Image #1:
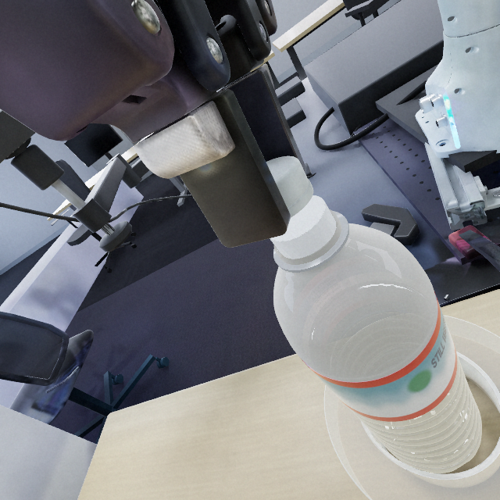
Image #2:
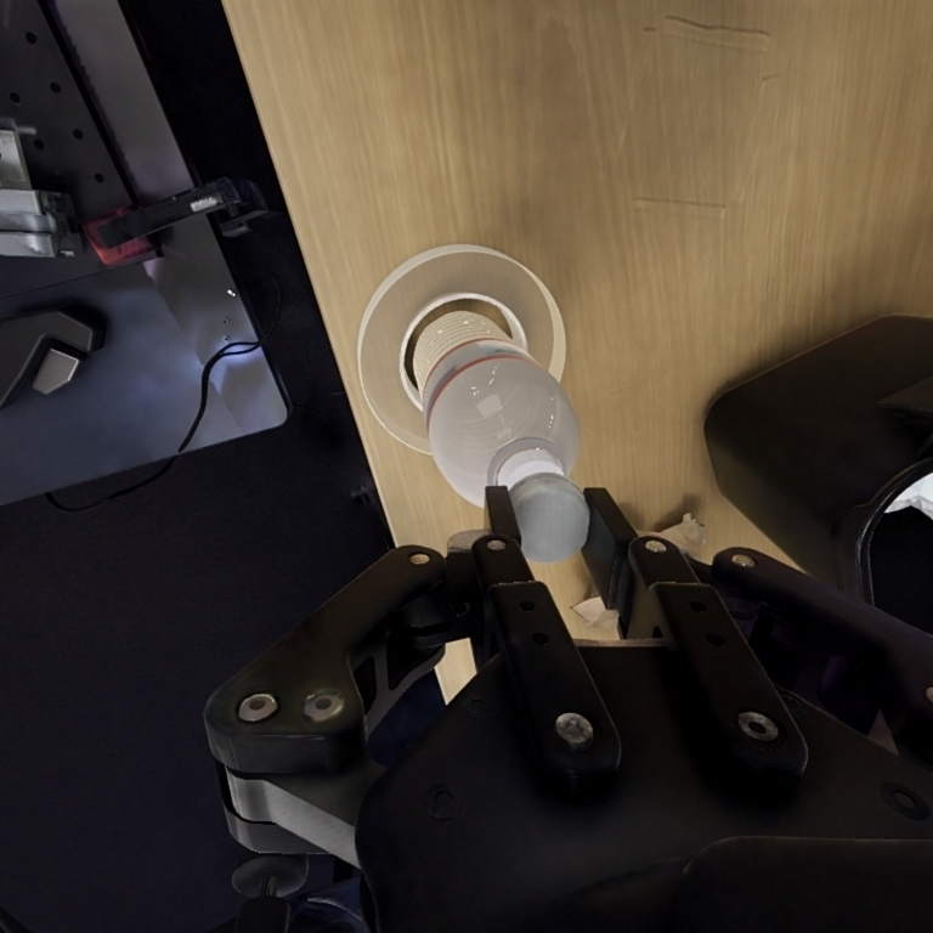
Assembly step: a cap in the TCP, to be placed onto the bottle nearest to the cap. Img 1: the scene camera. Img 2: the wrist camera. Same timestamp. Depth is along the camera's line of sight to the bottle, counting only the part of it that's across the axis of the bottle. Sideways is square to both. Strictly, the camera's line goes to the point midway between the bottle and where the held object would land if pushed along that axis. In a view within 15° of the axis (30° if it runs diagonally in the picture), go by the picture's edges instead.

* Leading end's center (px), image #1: (273, 206)
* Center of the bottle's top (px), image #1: (294, 217)
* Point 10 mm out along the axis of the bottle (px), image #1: (280, 195)
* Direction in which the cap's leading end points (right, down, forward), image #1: [0.46, 0.76, 0.46]
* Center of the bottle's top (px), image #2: (535, 490)
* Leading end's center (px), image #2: (543, 511)
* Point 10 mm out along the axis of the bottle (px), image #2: (543, 504)
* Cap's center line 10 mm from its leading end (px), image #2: (548, 525)
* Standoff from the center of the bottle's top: 7.5 mm
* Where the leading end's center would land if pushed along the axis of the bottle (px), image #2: (537, 500)
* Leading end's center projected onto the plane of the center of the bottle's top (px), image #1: (284, 222)
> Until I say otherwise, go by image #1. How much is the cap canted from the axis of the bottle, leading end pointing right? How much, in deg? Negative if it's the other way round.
-7
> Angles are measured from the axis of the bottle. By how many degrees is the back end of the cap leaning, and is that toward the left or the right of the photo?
7°, toward the right.
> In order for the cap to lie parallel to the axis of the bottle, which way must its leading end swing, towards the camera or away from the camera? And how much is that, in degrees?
Away, 5°
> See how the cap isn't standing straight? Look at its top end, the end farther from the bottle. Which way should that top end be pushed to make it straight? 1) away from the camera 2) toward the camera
2
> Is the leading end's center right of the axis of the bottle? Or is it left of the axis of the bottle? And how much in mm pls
Left, 4.0 mm
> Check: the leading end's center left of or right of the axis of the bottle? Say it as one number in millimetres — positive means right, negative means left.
-4.0
